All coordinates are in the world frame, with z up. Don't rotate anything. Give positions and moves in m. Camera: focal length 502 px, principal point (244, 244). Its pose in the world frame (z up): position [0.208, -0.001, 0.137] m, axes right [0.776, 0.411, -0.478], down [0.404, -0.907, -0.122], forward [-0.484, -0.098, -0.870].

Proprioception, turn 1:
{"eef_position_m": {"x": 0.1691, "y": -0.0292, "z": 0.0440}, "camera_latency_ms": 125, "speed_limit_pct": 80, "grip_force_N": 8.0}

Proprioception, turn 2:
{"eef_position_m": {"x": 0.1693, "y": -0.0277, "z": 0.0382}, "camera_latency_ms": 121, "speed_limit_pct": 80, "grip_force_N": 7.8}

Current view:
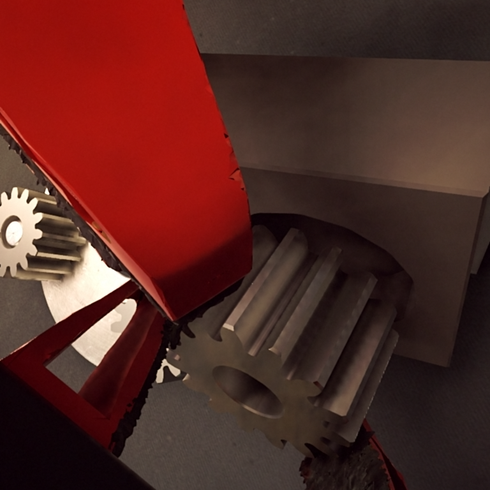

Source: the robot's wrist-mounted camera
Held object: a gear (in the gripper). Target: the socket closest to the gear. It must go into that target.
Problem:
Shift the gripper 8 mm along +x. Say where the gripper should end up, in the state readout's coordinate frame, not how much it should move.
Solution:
{"x": 0.1773, "y": -0.0277, "z": 0.0382}
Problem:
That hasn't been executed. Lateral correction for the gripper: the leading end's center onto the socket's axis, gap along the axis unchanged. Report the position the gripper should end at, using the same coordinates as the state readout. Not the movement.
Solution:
{"x": 0.1695, "y": -0.0279, "z": 0.0378}
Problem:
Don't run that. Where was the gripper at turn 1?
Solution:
{"x": 0.1691, "y": -0.0292, "z": 0.0440}
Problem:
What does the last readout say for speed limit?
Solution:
80%
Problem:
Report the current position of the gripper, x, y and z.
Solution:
{"x": 0.1693, "y": -0.0277, "z": 0.0382}
